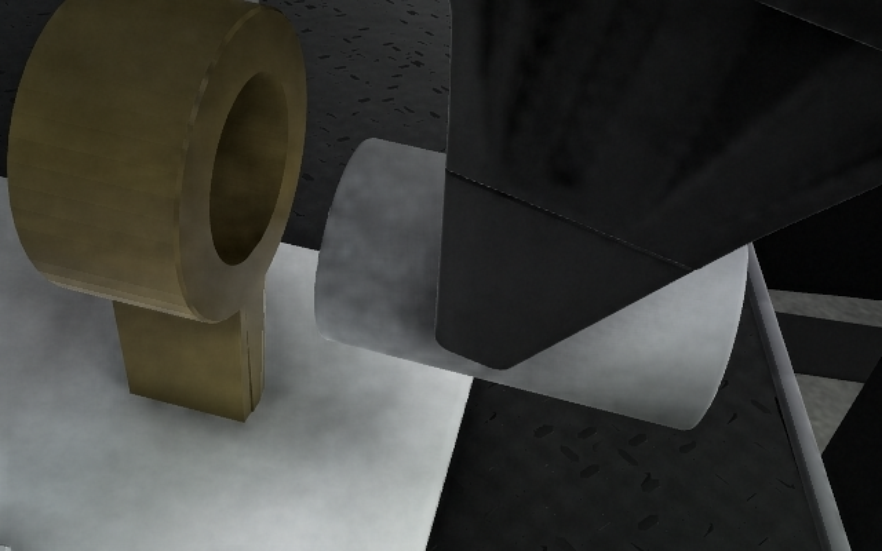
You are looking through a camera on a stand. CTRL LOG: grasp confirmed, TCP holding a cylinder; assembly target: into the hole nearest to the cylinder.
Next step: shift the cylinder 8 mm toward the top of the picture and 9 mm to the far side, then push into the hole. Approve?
Yes. It's already straight, so go ahead.
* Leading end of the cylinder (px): (345, 238)
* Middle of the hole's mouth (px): (252, 170)
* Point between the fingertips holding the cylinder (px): (498, 289)
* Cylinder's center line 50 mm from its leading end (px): (656, 312)
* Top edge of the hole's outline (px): (273, 73)
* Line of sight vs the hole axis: 70 degrees
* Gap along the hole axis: 21 mm
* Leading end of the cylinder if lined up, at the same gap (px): (367, 195)
